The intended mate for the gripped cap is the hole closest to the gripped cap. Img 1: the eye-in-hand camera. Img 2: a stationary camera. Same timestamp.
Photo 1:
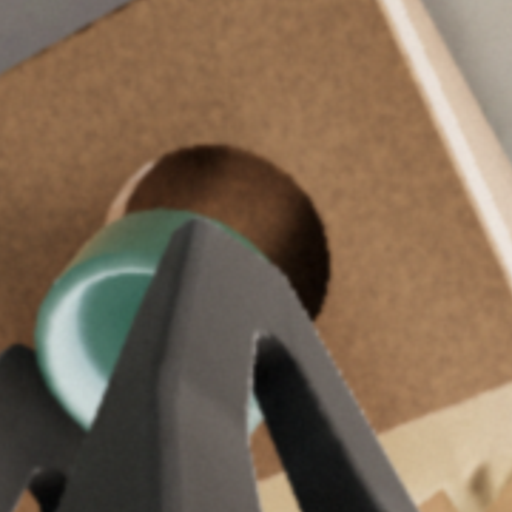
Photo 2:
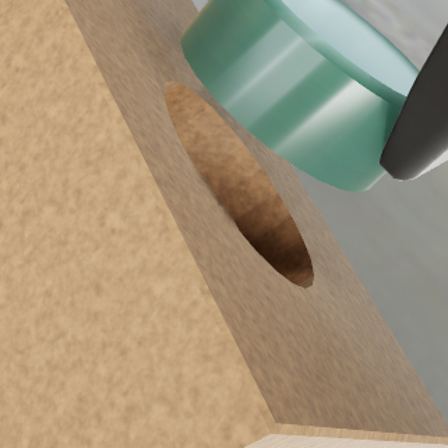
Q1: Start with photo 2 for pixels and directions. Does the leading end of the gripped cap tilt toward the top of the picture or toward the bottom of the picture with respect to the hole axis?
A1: down
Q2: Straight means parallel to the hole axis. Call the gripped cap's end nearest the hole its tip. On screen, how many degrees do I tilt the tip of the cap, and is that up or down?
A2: 13°, up
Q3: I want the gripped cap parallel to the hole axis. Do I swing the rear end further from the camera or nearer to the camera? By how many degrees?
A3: further, 8°
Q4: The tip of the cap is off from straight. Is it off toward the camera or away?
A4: away
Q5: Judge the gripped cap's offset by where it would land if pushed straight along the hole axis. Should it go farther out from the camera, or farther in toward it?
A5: Farther out from the camera, 1 mm.
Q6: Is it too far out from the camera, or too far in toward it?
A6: Too far in toward the camera, 1 mm.
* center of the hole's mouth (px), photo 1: [213, 262]
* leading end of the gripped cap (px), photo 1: [178, 315]
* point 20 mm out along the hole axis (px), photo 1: [170, 299]
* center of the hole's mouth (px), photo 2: [239, 179]
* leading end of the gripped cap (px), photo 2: [275, 105]
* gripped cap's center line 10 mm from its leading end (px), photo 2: [334, 42]
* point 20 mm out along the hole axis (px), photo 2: [385, 86]
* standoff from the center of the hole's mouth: 9 mm
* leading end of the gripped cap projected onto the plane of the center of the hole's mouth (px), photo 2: [214, 147]
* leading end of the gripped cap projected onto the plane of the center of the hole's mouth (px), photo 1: [196, 298]
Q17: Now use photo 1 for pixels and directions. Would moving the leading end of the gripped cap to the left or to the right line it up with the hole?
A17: right
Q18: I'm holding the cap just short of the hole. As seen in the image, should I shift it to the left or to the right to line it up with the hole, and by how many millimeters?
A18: To the right, 2 mm
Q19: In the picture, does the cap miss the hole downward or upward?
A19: It misses downward in the picture.
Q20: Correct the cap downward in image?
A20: No
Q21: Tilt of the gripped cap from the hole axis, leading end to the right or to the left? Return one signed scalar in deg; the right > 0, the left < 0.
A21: 2
